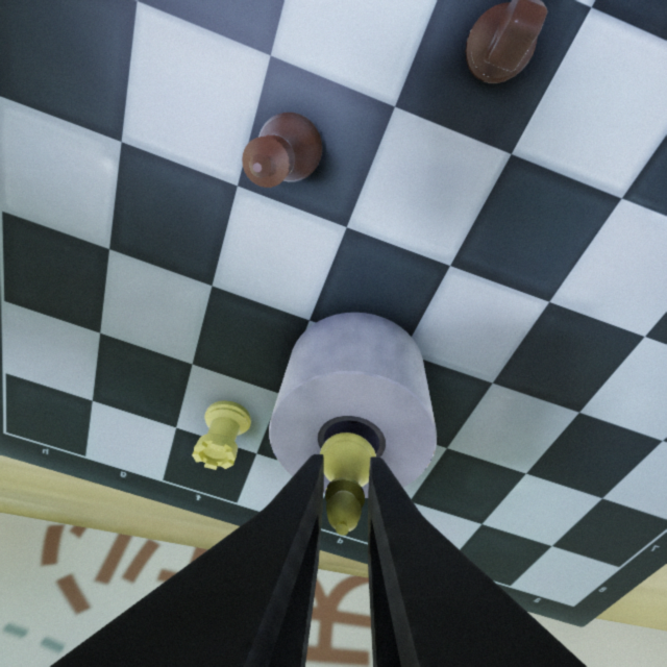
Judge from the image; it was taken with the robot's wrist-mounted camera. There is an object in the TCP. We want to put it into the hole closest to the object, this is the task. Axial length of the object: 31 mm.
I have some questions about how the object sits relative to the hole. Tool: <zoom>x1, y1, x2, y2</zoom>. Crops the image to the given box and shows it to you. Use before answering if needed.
<zoom>190, 390, 460, 660</zoom>
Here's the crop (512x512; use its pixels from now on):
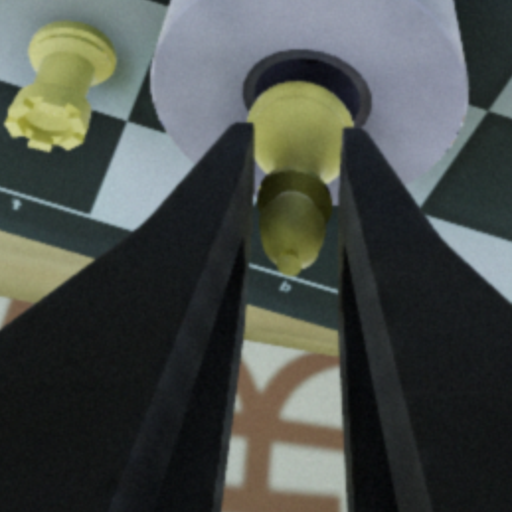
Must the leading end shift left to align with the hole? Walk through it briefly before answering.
Leading end at [300, 128], hole at [306, 98]
Gap along the axis ≈ 6.9 mm
Pushed straight in, it lands at [302, 97]
Its miss has a component of 4.1 px left
Scale that way ≈ 6.16 px/mm
Offset = 4.1 / 6.16 = 0.7 mm
=> no
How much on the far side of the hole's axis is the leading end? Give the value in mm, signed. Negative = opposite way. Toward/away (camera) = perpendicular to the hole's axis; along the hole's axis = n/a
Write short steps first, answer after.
Leading end at [300, 128], hole at [306, 98]
Gap along the axis ≈ 6.9 mm
Pushed straight in, it lands at [302, 97]
Its miss has a component of 0.9 px to the near side
Scale that way ≈ 4.63 px/mm
Offset = 0.9 / 4.63 = 0.2 mm
=> -0.2
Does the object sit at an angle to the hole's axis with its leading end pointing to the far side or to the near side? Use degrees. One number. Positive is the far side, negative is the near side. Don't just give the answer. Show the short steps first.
If it were straight, the object would be seen about 45° from end-on
It's seen about 28° from end-on
Its back end leans 45 - 28 = 17° to the near side, so its leading end points to the far side
=> +17
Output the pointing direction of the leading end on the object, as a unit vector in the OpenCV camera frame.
[0.05, -0.20, 0.98]
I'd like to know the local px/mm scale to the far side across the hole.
4.6
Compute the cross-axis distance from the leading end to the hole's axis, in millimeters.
0.7 mm
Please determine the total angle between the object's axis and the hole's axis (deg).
18°
